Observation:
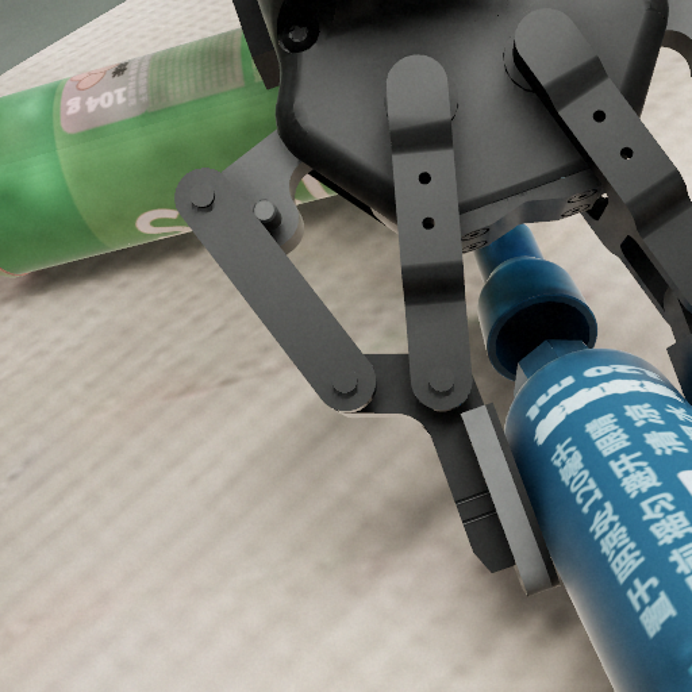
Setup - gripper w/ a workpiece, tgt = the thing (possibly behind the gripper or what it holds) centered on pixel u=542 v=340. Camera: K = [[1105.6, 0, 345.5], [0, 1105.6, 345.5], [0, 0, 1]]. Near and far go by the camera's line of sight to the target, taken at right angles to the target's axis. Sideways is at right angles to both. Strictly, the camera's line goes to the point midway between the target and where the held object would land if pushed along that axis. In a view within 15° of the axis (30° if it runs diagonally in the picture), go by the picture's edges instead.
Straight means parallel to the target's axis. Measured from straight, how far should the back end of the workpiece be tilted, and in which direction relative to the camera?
13°, away from the camera
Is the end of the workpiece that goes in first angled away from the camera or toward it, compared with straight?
away
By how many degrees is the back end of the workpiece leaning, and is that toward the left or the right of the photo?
5°, toward the right.
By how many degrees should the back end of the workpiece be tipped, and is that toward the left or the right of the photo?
5°, toward the left.
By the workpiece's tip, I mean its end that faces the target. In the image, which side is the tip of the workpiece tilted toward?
Left
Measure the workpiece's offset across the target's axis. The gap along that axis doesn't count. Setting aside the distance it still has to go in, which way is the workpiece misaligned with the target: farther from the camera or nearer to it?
Farther
